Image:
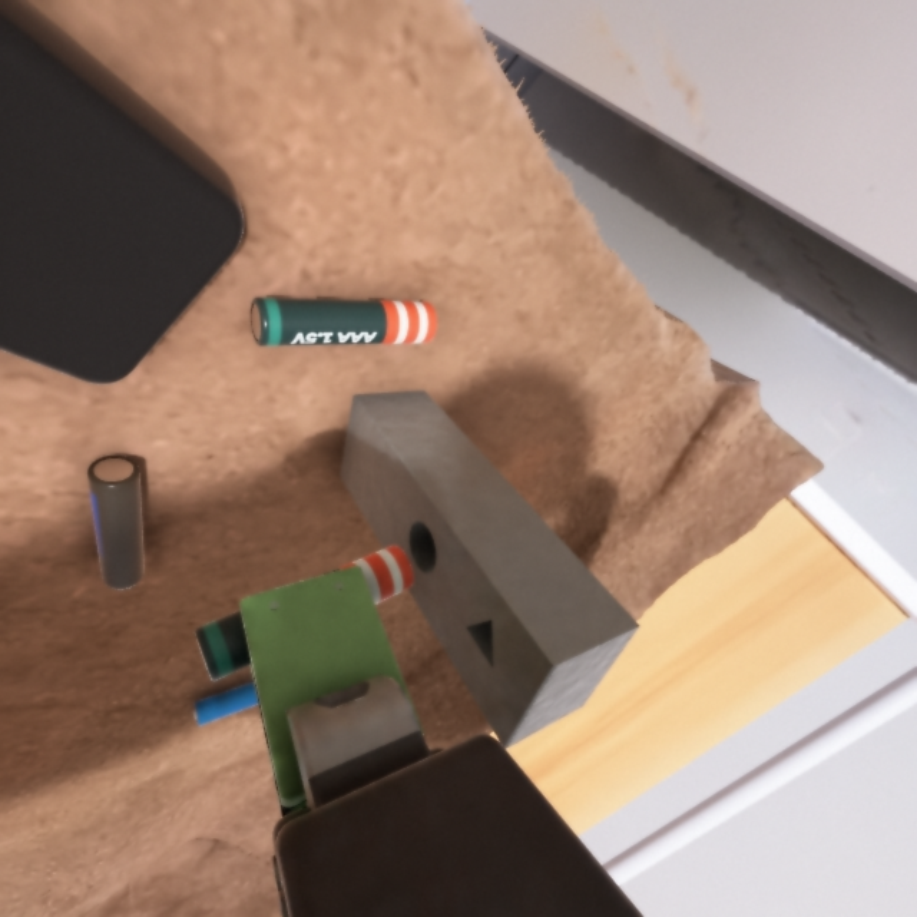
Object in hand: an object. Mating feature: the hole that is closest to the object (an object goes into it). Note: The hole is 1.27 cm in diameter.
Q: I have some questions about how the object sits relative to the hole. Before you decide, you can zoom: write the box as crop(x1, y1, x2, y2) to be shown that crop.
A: crop(350, 500, 510, 660)
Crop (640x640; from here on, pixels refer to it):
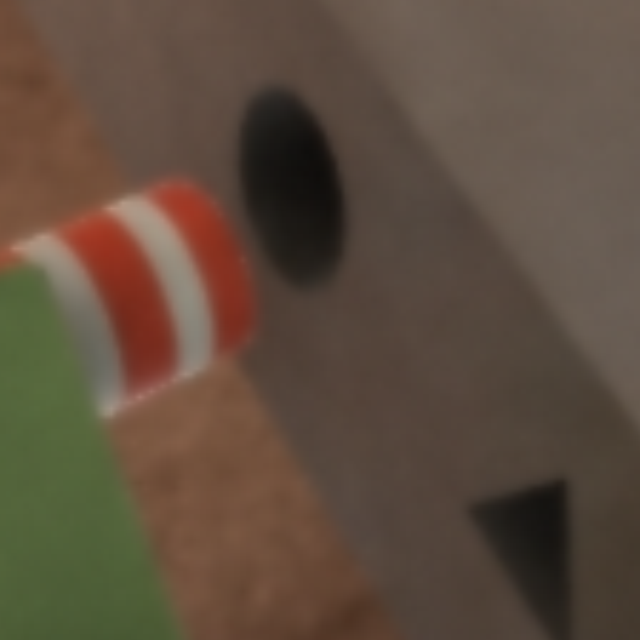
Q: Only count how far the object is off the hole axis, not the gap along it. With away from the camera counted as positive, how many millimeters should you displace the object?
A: 3.4 mm
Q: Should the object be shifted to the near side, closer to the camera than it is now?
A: No
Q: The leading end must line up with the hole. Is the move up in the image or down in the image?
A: up
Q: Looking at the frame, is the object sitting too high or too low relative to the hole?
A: Too low
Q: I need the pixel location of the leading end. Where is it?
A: [228, 255]
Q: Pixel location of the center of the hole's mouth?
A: [289, 188]
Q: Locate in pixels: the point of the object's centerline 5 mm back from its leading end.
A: [151, 289]
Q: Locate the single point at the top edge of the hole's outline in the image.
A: [265, 86]
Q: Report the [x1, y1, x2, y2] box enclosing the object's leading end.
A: [182, 171, 275, 338]
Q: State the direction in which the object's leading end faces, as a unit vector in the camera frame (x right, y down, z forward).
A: [0.81, -0.28, 0.52]
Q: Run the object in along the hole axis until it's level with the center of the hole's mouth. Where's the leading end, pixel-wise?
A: [327, 228]
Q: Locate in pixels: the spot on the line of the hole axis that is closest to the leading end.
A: [191, 213]
